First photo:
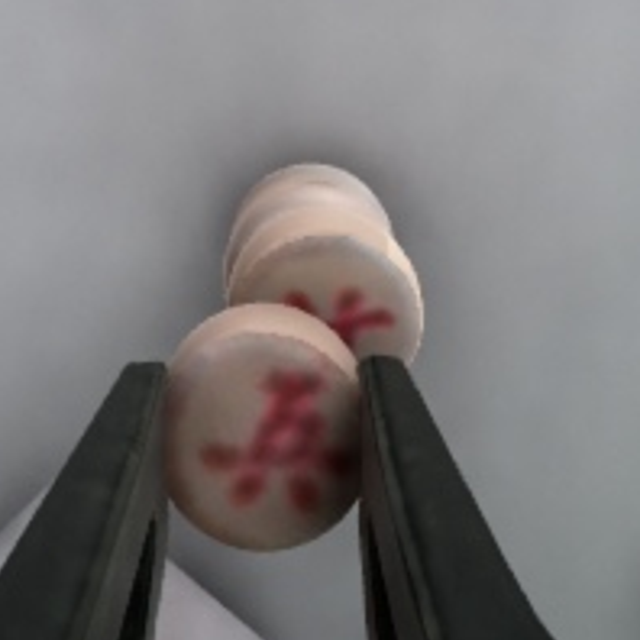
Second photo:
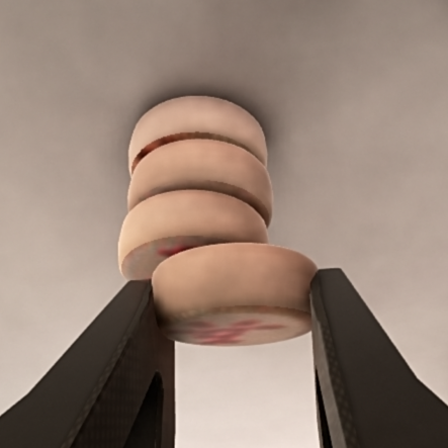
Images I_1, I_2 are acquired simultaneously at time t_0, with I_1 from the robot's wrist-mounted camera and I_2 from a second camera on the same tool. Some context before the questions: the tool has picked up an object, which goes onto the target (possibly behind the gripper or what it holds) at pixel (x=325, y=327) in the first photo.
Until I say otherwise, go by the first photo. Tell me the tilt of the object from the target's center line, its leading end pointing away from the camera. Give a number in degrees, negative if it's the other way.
10
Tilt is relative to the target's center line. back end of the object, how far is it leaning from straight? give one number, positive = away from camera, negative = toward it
-10°
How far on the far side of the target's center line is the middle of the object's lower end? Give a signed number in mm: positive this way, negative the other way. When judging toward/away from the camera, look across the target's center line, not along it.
8
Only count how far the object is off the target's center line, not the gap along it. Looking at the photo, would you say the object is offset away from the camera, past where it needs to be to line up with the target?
Yes
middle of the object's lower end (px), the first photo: (263, 401)
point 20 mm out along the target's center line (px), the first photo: (340, 436)
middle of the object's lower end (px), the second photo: (235, 269)
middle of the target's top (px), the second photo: (193, 276)
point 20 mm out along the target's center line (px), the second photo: (190, 387)
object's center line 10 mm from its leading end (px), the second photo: (237, 331)
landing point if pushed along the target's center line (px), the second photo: (235, 250)
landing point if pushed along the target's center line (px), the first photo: (264, 383)
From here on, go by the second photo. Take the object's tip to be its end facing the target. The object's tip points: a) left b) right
a
